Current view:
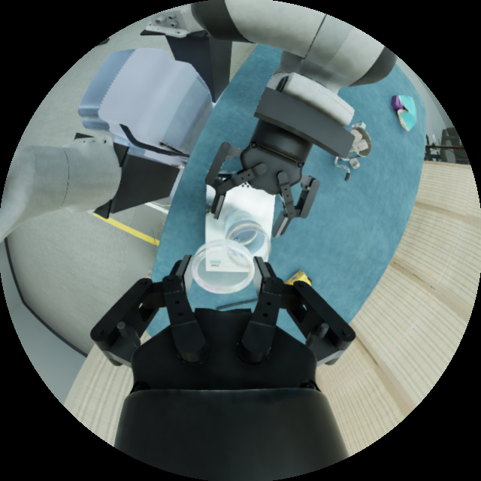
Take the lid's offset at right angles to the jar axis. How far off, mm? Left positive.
29.5 mm
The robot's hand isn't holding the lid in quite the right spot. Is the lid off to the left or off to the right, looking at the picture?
It's off to the left.
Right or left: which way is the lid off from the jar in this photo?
It's off to the left.
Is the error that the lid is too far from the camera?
No
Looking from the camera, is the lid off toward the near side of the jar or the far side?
Near side
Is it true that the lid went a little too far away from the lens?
No
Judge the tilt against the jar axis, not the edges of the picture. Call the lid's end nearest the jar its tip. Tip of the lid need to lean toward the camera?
No
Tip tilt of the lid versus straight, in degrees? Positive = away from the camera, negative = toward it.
-10°
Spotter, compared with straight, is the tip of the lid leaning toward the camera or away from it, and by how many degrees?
Toward the camera, 10°
